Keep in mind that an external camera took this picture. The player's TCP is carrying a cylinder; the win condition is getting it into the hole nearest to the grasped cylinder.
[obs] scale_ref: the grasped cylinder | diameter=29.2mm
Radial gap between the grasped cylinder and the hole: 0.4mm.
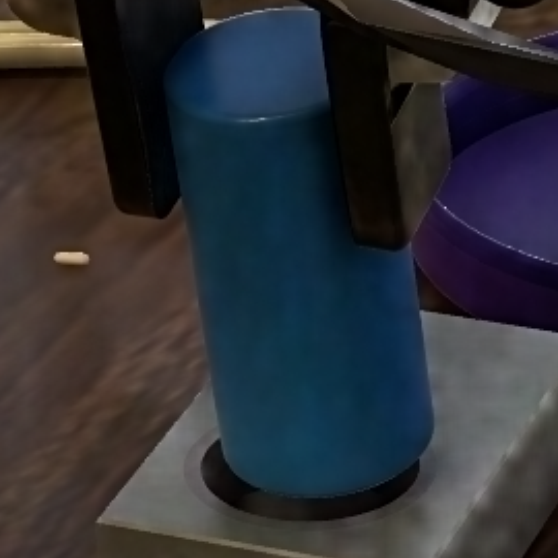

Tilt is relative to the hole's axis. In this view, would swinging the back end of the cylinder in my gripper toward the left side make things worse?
Yes
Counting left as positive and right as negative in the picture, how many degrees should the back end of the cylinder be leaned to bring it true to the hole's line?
-6°
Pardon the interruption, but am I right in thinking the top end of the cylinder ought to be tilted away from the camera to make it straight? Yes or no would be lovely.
Yes
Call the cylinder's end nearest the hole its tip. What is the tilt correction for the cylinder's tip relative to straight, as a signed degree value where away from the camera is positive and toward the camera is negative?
-5°
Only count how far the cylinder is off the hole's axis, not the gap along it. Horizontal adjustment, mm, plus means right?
-2.6 mm
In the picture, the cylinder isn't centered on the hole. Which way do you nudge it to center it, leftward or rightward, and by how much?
Leftward, 2.6 mm
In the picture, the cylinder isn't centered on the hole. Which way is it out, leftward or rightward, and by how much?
Rightward, 2.6 mm
